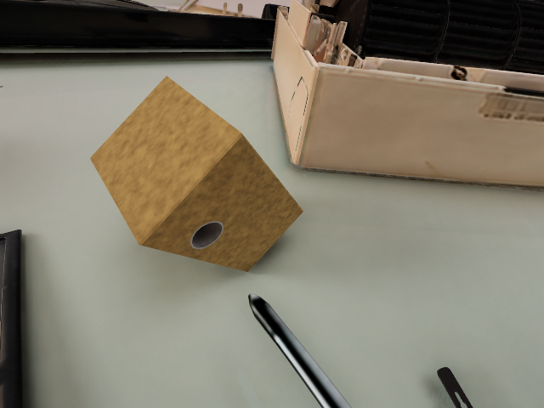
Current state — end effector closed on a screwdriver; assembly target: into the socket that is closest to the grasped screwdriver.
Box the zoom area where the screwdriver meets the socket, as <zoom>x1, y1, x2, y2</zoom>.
<zoom>120, 180, 330, 390</zoom>
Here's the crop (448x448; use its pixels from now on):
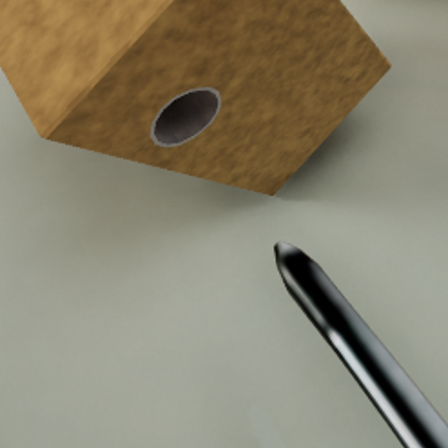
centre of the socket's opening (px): (187, 116)
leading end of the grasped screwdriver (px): (278, 244)
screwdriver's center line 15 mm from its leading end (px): (345, 336)
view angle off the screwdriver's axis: 59°
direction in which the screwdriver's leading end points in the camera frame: [-0.57, -0.47, 0.67]
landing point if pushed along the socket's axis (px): (188, 130)
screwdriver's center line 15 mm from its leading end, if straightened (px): (352, 339)
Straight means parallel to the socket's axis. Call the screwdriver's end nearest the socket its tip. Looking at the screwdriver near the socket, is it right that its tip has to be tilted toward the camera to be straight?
Yes
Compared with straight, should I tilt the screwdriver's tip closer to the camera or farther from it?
Closer to the camera.
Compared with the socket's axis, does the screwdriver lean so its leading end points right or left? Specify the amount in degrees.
right, 2°
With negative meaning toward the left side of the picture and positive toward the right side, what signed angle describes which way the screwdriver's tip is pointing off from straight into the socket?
+2°
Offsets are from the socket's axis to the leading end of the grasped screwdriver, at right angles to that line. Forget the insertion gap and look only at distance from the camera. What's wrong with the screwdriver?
Too far from the camera.
